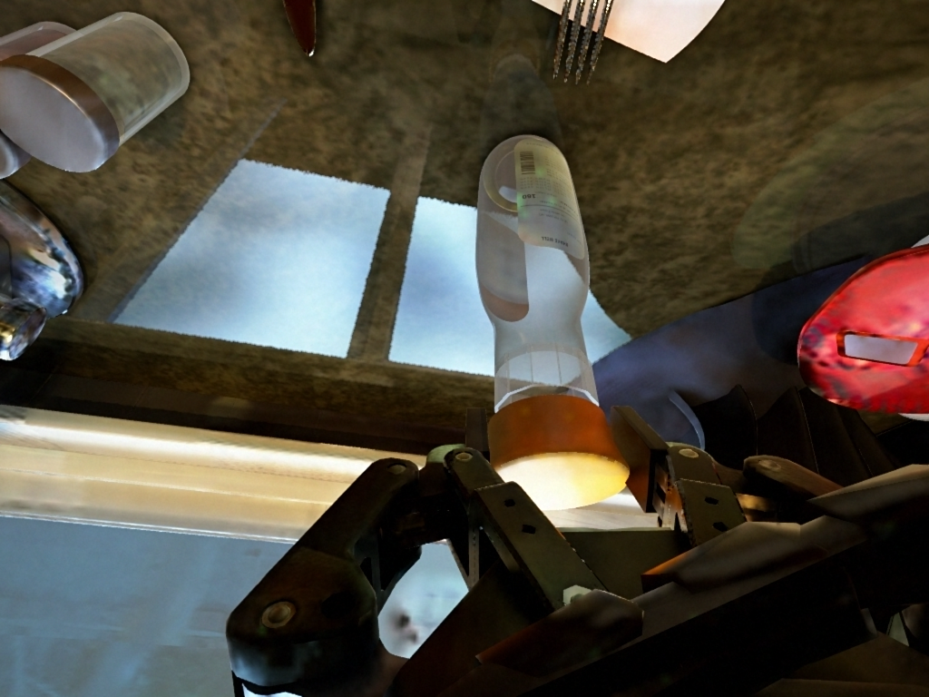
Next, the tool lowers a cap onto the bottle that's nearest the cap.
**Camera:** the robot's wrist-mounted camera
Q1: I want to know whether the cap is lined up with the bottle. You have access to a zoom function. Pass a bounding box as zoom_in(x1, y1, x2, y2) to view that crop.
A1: zoom_in(450, 350, 630, 530)
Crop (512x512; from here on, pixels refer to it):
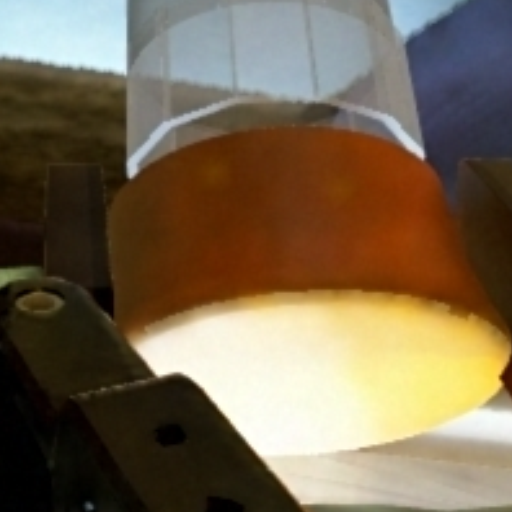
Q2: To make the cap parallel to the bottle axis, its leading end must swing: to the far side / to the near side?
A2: Far side
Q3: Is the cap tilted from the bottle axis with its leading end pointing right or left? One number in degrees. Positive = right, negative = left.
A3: -2
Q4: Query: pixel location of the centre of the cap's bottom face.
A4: (273, 214)
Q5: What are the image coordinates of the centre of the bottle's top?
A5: (272, 179)
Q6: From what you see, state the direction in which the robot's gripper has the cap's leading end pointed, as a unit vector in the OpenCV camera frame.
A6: [0.00, -0.78, 0.63]
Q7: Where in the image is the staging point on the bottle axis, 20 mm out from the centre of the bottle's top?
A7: (285, 313)
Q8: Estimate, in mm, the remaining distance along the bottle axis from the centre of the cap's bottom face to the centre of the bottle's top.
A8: 5.6 mm
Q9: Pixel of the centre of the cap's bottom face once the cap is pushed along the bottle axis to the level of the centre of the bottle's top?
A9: (270, 179)
